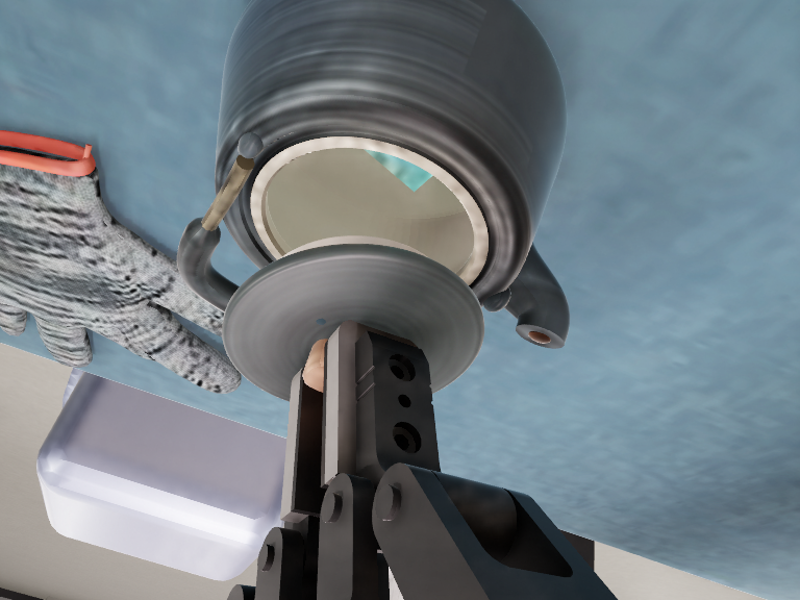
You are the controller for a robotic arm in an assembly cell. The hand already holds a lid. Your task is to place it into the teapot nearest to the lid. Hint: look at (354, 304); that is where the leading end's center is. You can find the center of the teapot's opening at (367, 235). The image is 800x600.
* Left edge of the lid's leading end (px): (256, 292)
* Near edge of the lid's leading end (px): (373, 235)
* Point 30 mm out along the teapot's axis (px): (337, 334)
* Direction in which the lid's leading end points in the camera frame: [-0.06, -0.76, 0.65]
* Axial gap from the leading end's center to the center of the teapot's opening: 12.8 mm
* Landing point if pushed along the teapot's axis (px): (366, 265)
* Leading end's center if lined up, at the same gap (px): (355, 275)
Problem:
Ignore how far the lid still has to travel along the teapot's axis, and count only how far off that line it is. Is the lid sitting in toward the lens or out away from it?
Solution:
out
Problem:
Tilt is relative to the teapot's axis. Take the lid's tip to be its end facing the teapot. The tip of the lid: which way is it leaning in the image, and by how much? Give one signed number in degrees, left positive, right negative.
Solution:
13°
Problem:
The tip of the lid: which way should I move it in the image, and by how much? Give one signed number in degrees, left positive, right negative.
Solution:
-13°
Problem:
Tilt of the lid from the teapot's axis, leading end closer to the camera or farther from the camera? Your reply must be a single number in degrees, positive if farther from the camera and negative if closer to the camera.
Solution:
6
